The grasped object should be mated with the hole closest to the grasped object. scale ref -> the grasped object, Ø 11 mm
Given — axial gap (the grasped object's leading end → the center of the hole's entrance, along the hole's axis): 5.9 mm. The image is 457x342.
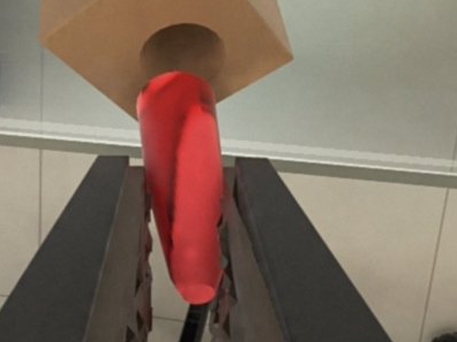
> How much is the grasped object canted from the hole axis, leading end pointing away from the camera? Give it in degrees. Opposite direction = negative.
7.6

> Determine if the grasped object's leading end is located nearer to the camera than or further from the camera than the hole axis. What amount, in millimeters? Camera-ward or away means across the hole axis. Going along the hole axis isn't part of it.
3.0 mm further

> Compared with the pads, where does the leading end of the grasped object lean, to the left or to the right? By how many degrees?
4.5 deg left

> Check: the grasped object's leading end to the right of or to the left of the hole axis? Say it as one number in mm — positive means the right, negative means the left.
-1.7

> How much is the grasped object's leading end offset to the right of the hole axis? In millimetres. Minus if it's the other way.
-1.7

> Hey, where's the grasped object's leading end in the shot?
(176, 104)

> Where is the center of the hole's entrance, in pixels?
(182, 58)

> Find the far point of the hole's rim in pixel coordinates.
(186, 90)

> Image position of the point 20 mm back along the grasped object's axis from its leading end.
(188, 208)

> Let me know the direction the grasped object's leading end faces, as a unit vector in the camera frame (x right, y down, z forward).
[-0.06, -0.72, 0.70]
